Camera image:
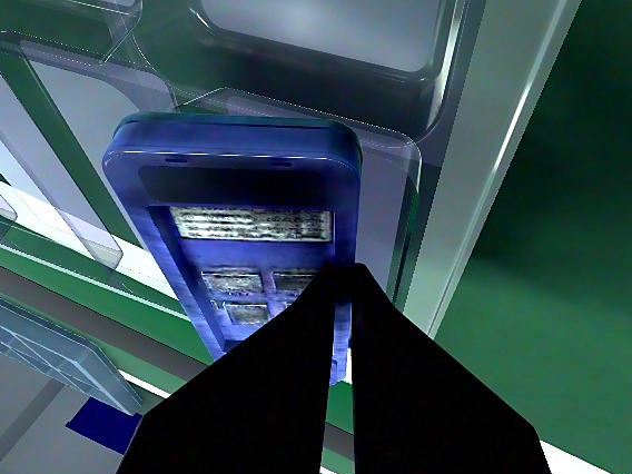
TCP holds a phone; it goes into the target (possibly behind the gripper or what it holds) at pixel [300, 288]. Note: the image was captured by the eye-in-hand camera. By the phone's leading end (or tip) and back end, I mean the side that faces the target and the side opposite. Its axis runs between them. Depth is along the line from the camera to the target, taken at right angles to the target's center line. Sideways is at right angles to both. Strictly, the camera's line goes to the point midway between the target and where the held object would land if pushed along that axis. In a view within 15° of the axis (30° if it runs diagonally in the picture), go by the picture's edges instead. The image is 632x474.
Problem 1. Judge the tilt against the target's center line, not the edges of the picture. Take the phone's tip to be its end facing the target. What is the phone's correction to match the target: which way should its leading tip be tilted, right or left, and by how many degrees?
Right, 19.9 degrees
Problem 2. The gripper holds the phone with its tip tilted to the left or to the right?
The tip is tilted to the left.
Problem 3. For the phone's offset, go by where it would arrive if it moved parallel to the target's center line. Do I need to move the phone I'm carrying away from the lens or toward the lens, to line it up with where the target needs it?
I need to move it away from the lens.
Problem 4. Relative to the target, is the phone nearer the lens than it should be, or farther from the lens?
Nearer
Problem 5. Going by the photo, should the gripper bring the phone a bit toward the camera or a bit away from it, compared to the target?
A bit away from the camera, 30.1 mm.
